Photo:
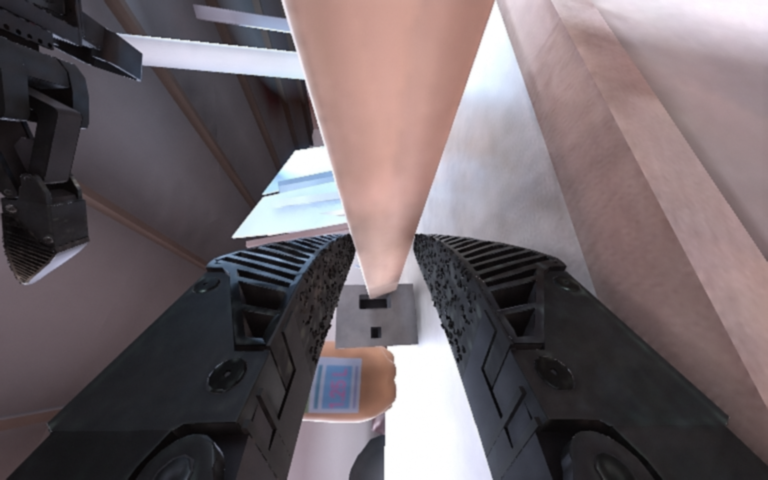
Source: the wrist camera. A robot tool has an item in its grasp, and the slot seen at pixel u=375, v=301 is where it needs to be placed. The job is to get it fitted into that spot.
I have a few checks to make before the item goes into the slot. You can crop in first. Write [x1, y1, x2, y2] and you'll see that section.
[330, 250, 430, 350]
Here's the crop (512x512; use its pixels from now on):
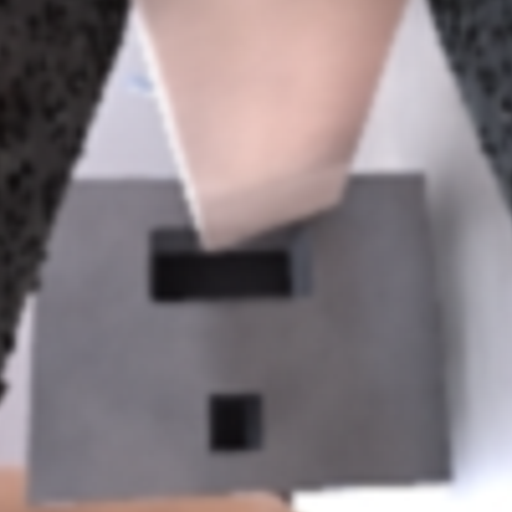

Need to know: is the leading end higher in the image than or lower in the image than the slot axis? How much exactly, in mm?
higher, 10.8 mm

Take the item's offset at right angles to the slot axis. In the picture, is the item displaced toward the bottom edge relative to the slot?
No

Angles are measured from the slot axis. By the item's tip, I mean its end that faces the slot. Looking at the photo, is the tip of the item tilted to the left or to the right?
To the right.

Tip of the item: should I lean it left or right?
Left.

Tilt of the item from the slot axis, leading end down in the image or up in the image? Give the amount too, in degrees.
up, 0.6°

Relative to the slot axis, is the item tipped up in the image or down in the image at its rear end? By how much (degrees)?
down, 0.6°

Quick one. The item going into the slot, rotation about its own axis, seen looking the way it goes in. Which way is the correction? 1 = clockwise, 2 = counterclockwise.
1

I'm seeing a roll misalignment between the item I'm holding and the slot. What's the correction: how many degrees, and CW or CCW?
17.6° CW

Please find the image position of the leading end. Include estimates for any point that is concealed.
(264, 202)

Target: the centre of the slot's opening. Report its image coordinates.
(231, 262)

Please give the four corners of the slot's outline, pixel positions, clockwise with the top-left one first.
(149, 228), (310, 223), (314, 297), (149, 302)

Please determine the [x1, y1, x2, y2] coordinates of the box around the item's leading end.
[188, 153, 341, 252]

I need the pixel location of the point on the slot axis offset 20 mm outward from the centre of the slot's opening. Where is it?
(240, 245)

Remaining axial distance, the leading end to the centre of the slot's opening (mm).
Can't tell exactly from nearly end-on: roughly 0 to 7 mm. A look from the side would help.

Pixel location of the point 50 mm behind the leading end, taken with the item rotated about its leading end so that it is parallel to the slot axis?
(299, 137)

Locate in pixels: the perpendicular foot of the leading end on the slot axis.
(232, 260)

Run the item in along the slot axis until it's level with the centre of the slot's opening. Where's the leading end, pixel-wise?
(263, 204)
